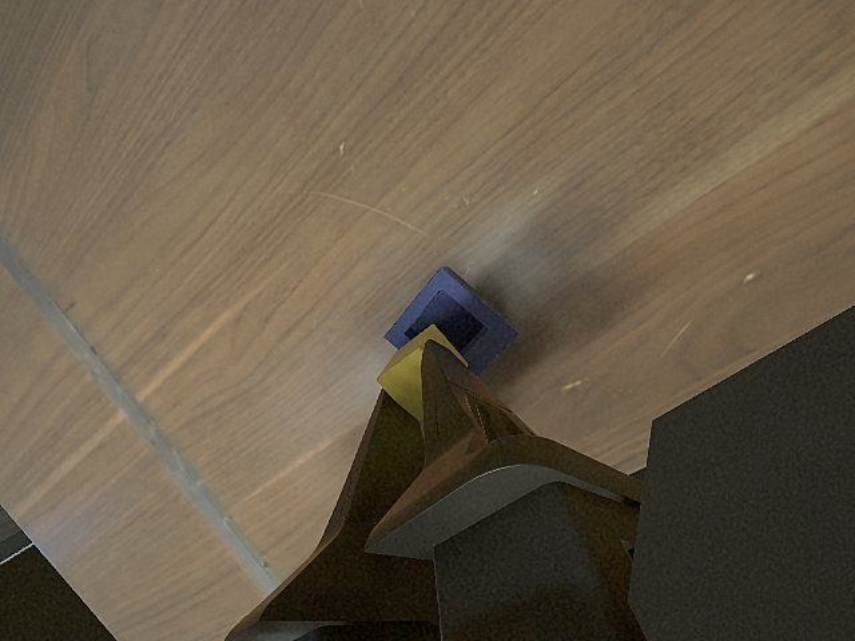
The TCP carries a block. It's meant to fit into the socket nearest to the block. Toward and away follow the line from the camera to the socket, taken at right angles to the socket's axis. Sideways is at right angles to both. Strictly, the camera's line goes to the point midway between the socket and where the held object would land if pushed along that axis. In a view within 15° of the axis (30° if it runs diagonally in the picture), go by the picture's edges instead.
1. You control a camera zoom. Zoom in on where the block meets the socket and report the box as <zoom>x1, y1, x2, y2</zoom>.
<zoom>360, 210, 570, 420</zoom>
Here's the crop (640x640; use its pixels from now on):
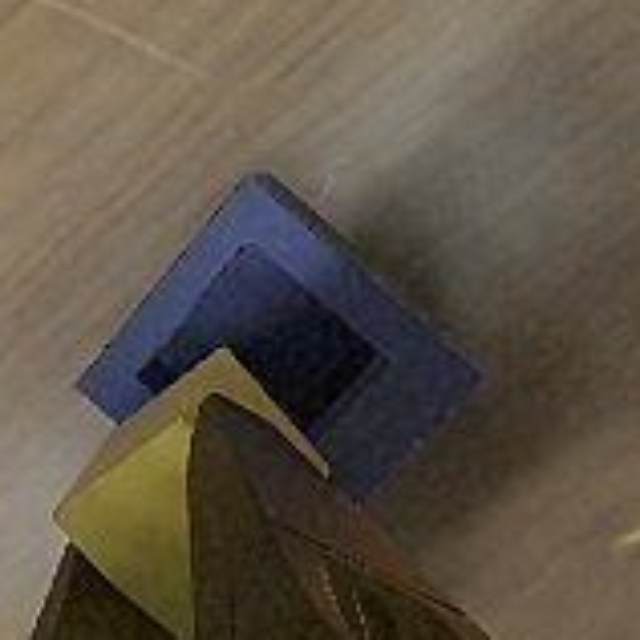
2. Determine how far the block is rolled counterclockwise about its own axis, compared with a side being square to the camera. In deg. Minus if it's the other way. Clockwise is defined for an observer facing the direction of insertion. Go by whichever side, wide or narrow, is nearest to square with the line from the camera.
-27
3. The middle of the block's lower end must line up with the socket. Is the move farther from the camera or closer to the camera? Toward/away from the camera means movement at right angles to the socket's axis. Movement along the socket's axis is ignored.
closer
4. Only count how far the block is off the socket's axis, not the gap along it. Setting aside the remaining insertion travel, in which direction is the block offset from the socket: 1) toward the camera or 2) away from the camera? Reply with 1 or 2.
2
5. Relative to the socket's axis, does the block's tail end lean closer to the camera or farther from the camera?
farther
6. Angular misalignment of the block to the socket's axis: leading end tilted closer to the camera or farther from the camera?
closer
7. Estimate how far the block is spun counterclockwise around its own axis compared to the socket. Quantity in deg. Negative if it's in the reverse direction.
-10
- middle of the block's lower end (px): [217, 449]
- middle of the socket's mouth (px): [258, 369]
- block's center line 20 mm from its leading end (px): [185, 521]
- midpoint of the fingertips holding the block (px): [165, 489]
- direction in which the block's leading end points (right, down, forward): [0.23, -0.35, 0.91]
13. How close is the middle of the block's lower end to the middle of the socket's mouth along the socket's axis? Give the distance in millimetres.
Can't tell exactly when looking along the axis: probably 0 to 14 mm. A look from the side would help.
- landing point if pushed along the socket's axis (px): [220, 443]
